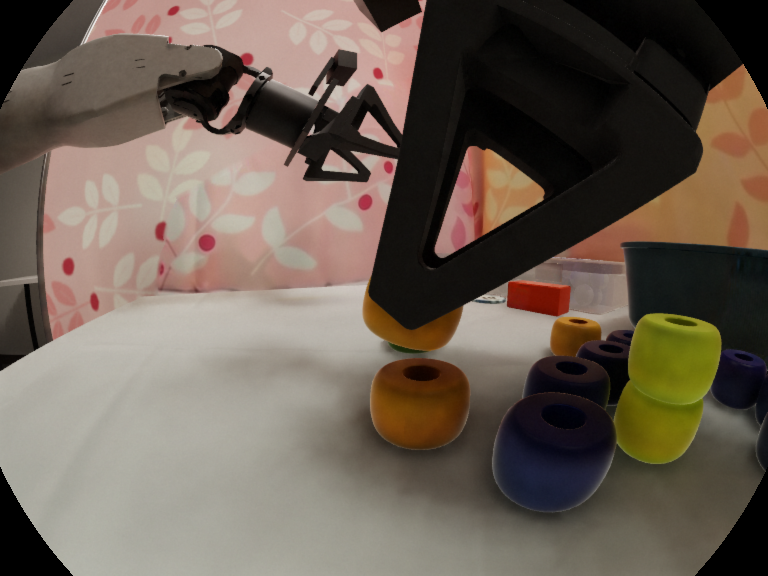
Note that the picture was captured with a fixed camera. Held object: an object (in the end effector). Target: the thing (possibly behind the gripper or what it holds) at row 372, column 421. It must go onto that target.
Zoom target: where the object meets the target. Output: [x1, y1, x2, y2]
[310, 270, 500, 460]
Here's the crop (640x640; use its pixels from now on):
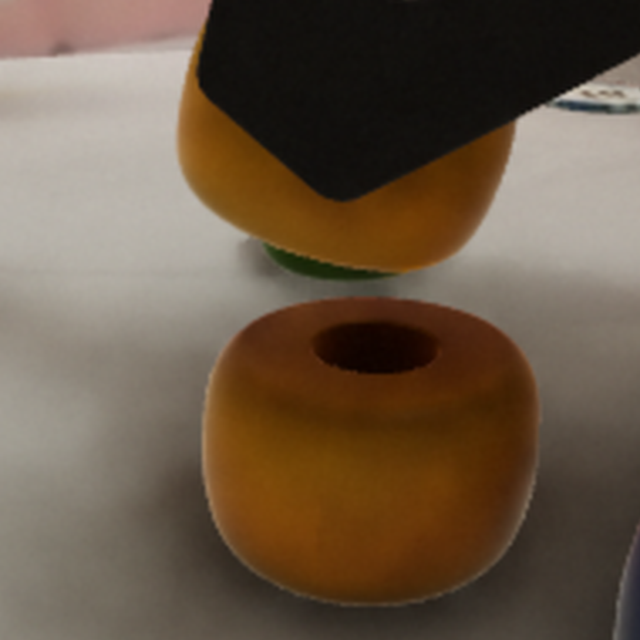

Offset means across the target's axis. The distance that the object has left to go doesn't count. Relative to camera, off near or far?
Far

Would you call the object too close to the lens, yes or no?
No

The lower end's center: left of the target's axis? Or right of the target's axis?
left

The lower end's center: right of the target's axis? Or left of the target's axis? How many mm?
left, 5.3 mm

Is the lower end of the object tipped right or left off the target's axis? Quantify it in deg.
left, 15°

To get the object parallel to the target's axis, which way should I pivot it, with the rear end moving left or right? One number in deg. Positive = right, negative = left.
-15
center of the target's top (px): (375, 344)
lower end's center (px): (318, 214)
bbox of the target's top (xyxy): [222, 291, 527, 415]
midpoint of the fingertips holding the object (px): (308, 100)
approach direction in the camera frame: [0.00, 0.99, 0.13]
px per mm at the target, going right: 12.1
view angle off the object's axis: 72°
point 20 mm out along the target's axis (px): (384, 106)
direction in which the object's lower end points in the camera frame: [-0.25, 0.95, 0.18]
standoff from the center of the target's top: 8.6 mm
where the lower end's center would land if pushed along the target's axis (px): (316, 304)
